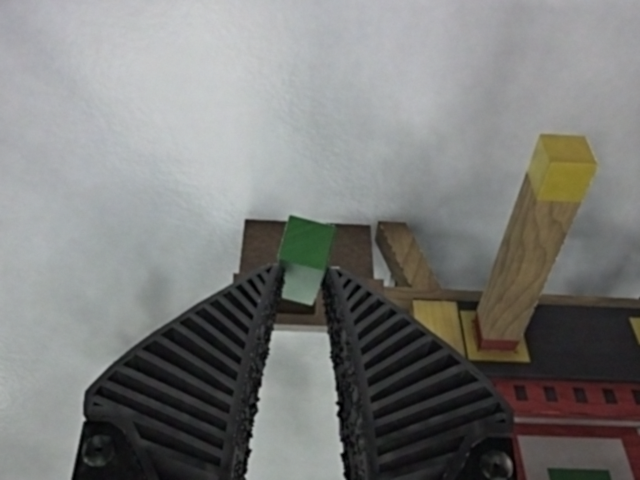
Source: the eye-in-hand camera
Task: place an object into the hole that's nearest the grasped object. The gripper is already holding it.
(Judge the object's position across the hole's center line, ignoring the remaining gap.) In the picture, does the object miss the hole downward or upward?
It misses downward in the picture.

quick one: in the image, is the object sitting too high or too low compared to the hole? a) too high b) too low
b

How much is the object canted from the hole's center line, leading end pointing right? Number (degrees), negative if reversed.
0

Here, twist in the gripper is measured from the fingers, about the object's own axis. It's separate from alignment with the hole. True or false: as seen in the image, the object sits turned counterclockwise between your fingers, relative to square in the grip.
False

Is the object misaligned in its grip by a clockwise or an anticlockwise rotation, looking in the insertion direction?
Clockwise

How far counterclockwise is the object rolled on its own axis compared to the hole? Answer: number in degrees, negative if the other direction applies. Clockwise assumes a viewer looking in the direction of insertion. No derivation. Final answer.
-12

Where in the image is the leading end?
(298,296)

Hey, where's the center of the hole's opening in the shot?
(296,302)

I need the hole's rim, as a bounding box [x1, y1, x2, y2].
[275, 290, 316, 315]

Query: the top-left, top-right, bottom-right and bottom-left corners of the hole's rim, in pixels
(276,290), (316,292), (316,315), (275,313)

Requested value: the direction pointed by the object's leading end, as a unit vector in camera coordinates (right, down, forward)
[-0.05, 0.22, 0.97]

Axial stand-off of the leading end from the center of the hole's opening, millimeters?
Unclear from nearly end-on: about 16 to 41 mm. A look from the side would help.

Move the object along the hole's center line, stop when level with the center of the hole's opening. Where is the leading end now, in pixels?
(295,309)

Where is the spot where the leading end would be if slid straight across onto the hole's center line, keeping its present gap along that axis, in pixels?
(298,289)

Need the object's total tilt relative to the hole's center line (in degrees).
0
